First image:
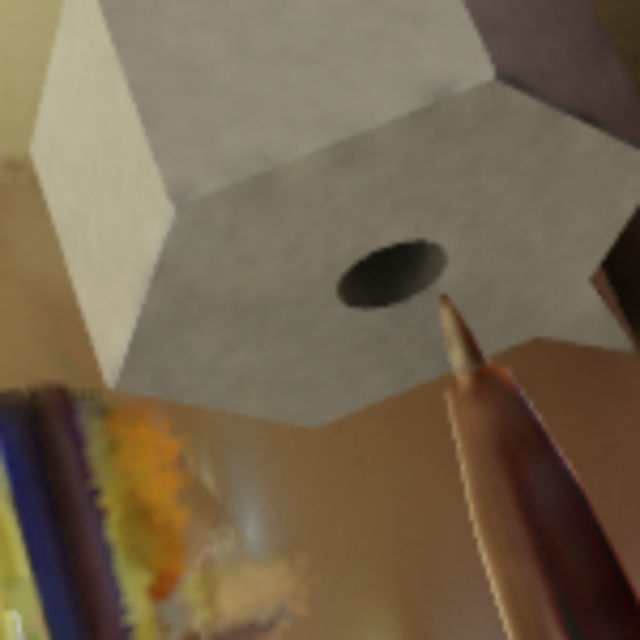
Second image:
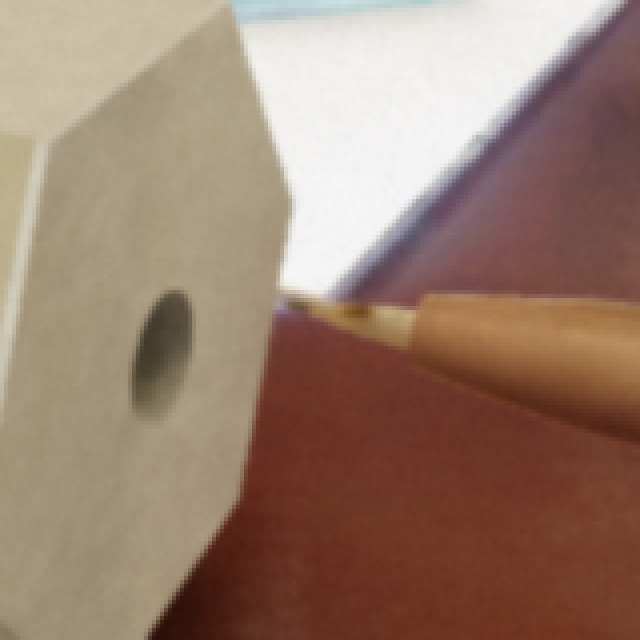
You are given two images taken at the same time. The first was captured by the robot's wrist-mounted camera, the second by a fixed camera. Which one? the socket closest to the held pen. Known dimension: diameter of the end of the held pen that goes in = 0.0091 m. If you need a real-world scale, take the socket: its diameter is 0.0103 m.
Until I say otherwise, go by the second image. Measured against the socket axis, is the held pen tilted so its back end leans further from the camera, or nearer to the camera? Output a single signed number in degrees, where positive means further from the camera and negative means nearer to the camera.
-1
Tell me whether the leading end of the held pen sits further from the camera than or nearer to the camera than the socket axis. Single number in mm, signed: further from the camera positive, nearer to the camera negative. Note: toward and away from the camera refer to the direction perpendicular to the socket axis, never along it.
+6.2
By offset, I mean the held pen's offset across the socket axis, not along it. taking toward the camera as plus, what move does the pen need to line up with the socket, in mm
+6.2 mm
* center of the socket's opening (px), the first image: [392, 275]
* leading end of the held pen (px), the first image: [442, 297]
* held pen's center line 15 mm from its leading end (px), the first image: [507, 455]
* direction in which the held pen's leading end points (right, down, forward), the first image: [-0.36, -0.84, 0.40]
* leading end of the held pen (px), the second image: [310, 309]
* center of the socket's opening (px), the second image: [163, 359]
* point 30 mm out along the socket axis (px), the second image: [587, 455]
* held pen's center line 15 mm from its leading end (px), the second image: [511, 349]
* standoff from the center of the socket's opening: 8.0 mm
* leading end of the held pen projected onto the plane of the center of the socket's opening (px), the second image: [210, 288]
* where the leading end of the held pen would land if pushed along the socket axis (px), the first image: [409, 218]
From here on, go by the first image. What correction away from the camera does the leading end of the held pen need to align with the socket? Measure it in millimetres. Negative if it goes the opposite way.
+7.9
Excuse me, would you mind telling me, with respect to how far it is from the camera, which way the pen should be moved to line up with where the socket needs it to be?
Farther from the camera
